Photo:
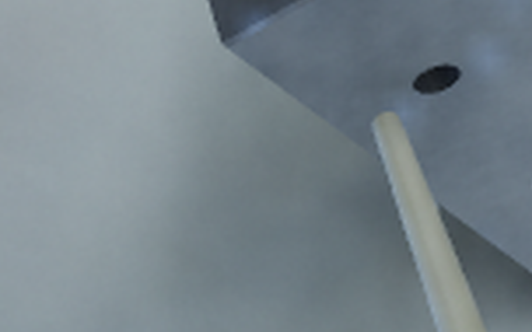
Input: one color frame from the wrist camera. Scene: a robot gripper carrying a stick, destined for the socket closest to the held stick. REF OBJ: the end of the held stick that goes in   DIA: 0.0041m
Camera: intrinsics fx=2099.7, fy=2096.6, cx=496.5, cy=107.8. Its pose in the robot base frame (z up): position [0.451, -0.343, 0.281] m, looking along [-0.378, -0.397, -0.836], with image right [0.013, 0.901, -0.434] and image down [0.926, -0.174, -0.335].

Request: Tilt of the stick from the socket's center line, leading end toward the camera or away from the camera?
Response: away
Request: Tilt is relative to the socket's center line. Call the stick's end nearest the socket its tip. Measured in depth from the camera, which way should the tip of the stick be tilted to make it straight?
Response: Toward the camera
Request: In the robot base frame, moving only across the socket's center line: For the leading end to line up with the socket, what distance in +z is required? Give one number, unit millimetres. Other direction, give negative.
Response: -2
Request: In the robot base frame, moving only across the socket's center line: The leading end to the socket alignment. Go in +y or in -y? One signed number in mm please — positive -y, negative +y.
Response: -6
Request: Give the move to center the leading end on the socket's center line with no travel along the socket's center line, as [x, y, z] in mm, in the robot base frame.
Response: [-2.2, 6.2, -2.5]
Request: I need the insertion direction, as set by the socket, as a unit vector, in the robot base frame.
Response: [-0.94, -0.33, 0.00]
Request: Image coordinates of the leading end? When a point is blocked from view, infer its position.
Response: [385, 120]
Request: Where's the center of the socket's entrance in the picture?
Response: [436, 79]
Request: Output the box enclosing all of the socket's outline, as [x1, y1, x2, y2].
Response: [412, 64, 460, 94]
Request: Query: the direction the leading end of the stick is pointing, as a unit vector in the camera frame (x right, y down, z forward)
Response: [-0.29, -0.70, 0.66]
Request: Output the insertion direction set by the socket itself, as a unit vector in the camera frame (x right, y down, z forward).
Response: [-0.31, -0.82, 0.49]
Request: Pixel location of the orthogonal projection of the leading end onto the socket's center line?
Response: [444, 99]
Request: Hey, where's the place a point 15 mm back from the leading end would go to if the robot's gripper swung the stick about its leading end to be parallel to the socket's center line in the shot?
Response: [423, 232]
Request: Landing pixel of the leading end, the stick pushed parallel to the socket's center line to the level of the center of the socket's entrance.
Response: [378, 99]
